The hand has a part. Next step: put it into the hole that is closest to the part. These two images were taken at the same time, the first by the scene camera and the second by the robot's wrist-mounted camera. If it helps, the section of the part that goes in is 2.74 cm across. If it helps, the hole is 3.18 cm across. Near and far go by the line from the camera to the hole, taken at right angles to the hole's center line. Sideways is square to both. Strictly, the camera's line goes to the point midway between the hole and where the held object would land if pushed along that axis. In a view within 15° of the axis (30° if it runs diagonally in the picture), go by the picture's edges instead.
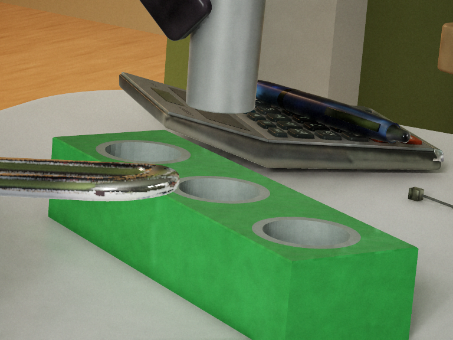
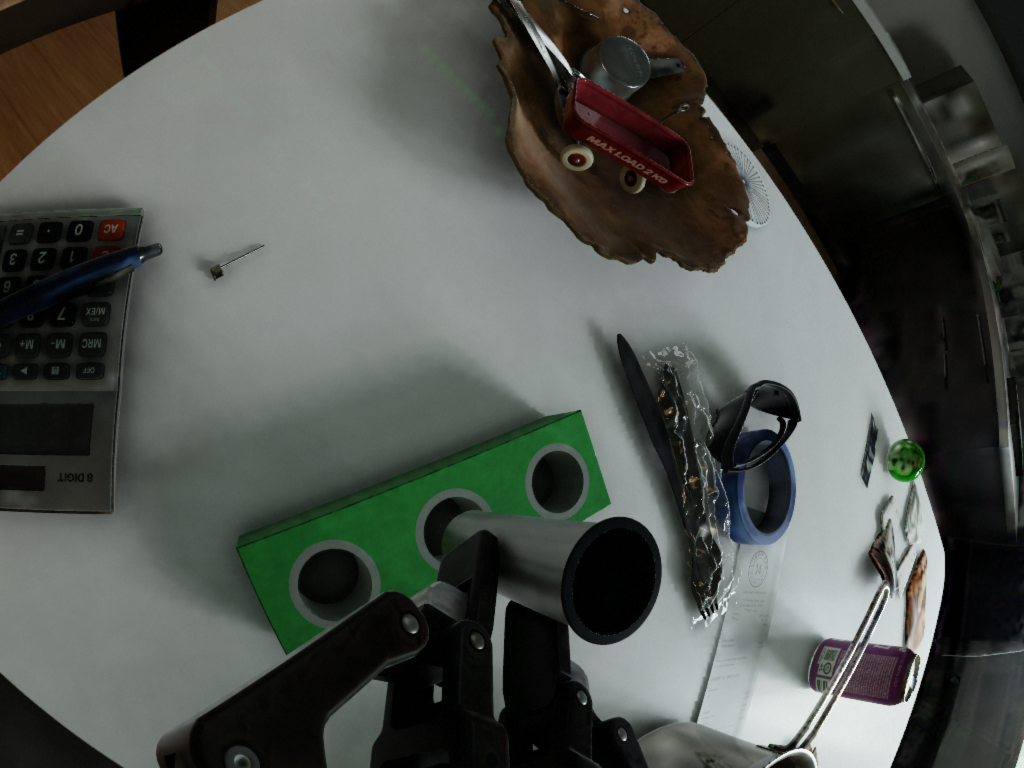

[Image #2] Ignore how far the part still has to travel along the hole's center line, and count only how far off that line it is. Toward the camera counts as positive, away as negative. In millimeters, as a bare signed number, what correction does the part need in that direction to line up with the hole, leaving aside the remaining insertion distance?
-6.1
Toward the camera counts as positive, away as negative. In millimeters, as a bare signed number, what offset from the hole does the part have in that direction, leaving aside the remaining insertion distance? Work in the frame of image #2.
6.1
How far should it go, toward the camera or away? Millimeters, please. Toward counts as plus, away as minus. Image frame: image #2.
-6.1 mm
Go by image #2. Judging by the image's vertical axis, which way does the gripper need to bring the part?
Up
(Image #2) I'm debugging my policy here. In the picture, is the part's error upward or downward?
Downward
